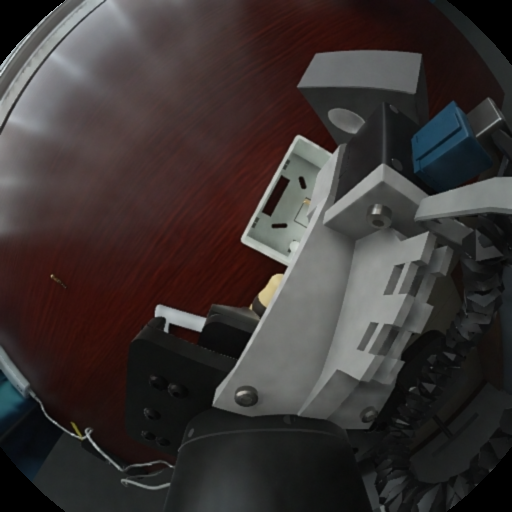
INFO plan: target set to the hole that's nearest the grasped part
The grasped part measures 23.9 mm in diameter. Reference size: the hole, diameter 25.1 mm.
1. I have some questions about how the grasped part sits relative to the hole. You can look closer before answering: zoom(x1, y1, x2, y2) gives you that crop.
zoom(200, 50, 490, 340)
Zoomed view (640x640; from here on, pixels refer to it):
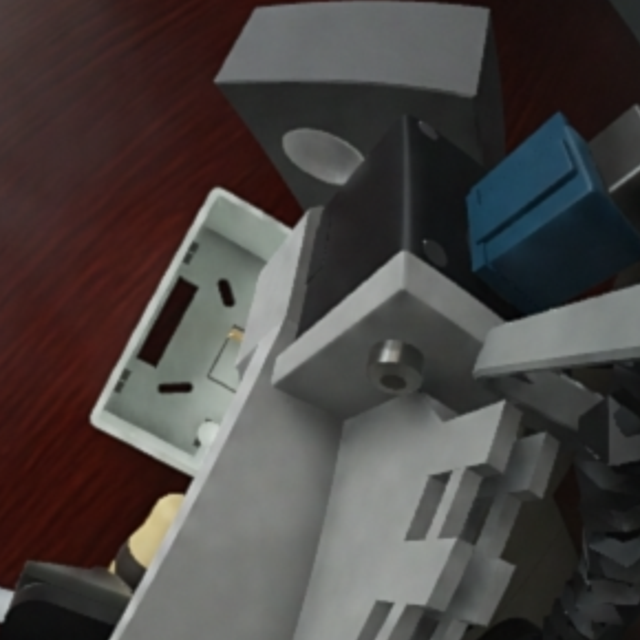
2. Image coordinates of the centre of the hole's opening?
x=324, y=158
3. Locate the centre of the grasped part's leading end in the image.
x=191, y=502
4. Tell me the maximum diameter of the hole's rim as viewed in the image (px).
84 px
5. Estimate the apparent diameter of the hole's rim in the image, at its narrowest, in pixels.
42 px
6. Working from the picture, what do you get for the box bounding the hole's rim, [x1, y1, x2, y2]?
[286, 131, 363, 182]
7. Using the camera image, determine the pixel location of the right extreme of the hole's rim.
x=363, y=175
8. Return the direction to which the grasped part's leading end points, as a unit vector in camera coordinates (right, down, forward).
[0.38, -0.84, -0.39]
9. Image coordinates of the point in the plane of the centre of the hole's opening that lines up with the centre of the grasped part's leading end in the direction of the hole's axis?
x=341, y=165
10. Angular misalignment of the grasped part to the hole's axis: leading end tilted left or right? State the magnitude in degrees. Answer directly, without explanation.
Right, 2 deg
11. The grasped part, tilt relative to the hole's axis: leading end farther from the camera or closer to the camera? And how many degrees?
Closer, 14 deg
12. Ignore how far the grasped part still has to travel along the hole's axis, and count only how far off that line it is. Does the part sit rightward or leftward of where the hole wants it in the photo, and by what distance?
Rightward, 6 mm
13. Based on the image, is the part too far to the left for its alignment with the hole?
No
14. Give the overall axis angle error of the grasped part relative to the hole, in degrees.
14 deg
